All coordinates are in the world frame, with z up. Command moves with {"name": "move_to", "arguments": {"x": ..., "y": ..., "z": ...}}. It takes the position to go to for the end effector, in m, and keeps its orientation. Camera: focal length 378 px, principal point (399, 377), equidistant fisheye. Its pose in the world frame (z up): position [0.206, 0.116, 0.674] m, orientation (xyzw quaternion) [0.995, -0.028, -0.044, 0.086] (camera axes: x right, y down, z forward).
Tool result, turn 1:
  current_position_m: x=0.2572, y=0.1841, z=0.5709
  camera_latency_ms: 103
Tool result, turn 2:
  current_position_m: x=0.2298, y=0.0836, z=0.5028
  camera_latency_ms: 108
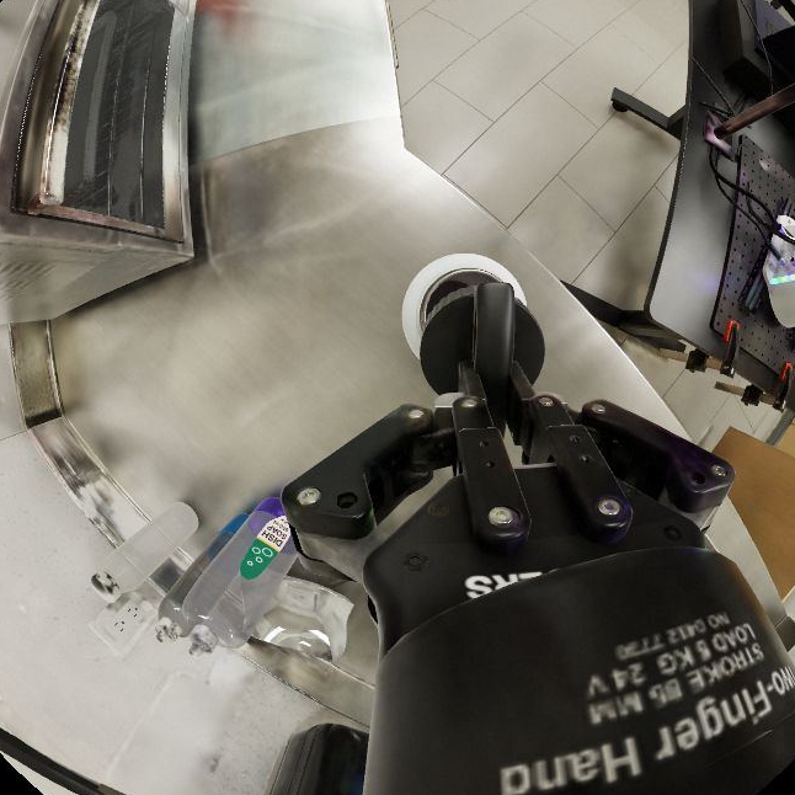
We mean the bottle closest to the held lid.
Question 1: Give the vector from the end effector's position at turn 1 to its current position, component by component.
x=-0.0274, y=-0.1005, z=-0.0681
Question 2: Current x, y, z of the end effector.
x=0.2298, y=0.0836, z=0.5028
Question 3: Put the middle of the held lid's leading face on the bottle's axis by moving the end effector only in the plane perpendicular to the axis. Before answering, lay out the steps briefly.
Now at x=0.2298, y=0.0836, z=0.5028
Move by x=-0.0035, y=0.0147, z=0.0000
x: 0.2298 - 0.0035 = 0.2263
y: 0.0836 + 0.0147 = 0.0983
z: 0.5028 + 0.0000 = 0.5028
Answer: {"name": "move_to", "arguments": {"x": 0.2263, "y": 0.0983, "z": 0.5028}}
